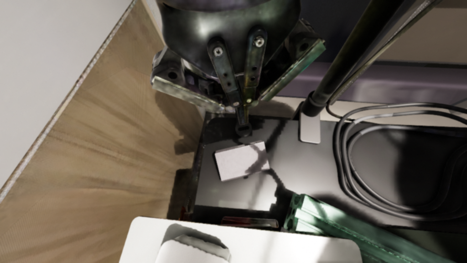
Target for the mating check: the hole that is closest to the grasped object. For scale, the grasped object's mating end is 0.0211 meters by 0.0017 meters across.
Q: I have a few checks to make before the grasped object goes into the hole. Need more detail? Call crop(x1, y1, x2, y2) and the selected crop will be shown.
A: crop(200, 90, 300, 190)
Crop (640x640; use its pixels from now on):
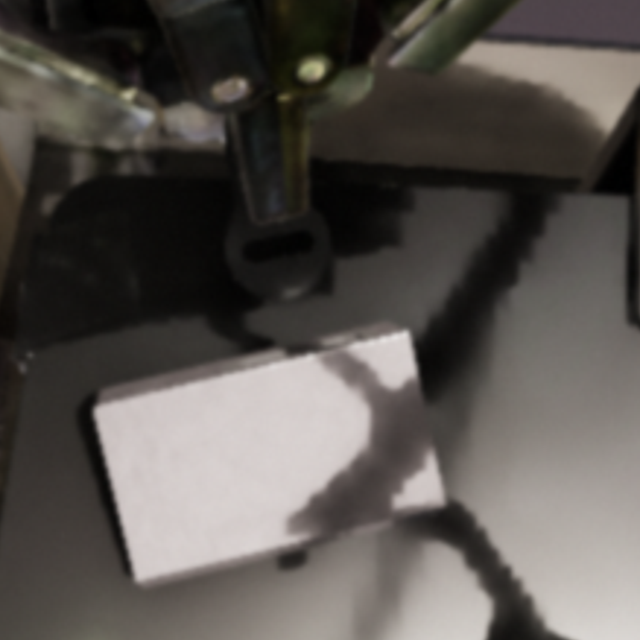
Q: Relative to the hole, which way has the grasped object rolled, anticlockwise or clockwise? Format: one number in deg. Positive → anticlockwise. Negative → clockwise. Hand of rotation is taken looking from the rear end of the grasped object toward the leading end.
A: -8
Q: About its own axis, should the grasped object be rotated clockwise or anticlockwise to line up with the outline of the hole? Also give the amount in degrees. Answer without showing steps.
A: 8° anticlockwise
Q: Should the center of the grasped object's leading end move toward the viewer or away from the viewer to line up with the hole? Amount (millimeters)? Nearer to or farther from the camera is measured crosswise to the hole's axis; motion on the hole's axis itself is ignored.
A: Can't tell exactly from this view: somewhere between 8.0 mm toward and 5.0 mm away. I'd look again from closer, or from another side.
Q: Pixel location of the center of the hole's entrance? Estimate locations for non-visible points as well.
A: [297, 350]
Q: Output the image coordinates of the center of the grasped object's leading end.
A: [288, 298]
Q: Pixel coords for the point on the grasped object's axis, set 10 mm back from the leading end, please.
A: [278, 250]
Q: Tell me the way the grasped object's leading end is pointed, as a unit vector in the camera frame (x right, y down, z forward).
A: [0.21, 0.97, 0.12]
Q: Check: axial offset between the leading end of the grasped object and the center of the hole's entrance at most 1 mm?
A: No
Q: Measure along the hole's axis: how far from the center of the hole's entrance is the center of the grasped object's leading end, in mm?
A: 11.2 mm
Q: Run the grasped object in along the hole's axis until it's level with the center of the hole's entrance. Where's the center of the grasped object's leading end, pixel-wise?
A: [300, 351]
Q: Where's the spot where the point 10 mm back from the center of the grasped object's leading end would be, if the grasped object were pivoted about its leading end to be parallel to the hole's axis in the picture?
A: [277, 250]
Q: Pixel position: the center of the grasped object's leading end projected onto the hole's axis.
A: [285, 297]
